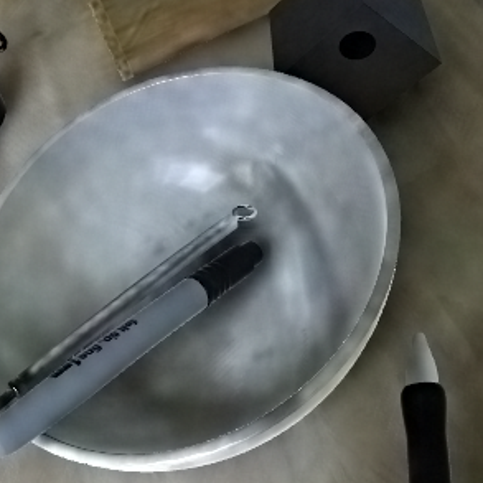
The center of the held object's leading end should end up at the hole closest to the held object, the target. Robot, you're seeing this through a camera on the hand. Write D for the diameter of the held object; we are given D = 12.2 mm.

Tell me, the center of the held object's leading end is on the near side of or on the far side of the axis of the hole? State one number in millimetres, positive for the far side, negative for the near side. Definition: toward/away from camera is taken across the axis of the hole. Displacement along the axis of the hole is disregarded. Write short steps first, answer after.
Leading end at x=418, y=333, hole at x=357, y=45
Gap along the axis ≈ 117.9 mm
Pushed straight in, it lands at x=357, y=50
Its miss has a component of 5.0 px to the far side
Scale that way ≈ 2.07 px/mm
Offset = 5.0 / 2.07 = 2.4 mm
Answer: 2.4
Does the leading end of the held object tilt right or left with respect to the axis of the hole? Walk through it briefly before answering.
Leading end at x=418, y=333
30 mm back along its center line: x=427, y=442
If it were straight, that would be at x=441, y=436
The difference has a component of 15.6 px left
At about 3.91 px/mm, that's 15.6 / 3.91 = 4.0 mm
Its back end leans asin(4.0 / 30) = 8° that way, so its leading end points right
Answer: right
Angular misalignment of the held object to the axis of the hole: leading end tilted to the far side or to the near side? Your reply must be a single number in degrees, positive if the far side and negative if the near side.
-8
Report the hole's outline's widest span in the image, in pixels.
38 px
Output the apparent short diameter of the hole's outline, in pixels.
28 px
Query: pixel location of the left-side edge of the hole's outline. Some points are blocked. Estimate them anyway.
x=339, y=49
